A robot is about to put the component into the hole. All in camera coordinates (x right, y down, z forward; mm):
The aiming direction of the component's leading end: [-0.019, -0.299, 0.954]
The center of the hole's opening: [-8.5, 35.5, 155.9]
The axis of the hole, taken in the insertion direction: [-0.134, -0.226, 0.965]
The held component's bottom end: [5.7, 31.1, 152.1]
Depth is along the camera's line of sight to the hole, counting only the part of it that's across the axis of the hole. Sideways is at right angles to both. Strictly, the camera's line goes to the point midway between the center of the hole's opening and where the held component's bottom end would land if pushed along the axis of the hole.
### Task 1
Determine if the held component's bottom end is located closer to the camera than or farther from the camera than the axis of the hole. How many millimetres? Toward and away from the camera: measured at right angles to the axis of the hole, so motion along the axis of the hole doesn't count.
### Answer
closer, 1.5 mm
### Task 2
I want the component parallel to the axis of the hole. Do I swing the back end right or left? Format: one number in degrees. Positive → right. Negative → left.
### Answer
7.4
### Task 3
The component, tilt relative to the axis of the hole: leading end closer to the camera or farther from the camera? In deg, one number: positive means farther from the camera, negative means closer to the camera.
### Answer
-2.5
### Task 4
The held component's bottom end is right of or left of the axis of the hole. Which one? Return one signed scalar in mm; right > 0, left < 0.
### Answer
14.5
